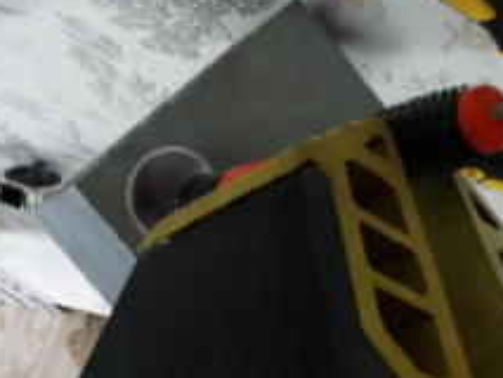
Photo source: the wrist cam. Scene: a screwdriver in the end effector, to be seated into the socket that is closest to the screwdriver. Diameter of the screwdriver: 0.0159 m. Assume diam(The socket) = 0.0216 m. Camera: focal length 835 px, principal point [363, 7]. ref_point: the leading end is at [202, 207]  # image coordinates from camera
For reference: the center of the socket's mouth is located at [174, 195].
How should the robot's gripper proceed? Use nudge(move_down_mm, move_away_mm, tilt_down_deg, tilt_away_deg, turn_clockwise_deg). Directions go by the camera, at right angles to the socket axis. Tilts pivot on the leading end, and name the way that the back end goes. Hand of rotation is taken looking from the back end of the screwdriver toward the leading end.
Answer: nudge(-5.5, -1.2, -2, -5, 0)
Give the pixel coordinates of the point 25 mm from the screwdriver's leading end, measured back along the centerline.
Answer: [259, 189]
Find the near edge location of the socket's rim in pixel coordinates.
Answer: [134, 212]
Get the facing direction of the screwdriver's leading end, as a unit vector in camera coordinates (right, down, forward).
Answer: [-0.62, 0.32, 0.71]
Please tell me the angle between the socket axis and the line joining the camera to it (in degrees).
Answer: 23
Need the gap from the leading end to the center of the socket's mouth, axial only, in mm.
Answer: 9.7
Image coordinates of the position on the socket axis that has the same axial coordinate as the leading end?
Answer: [189, 187]
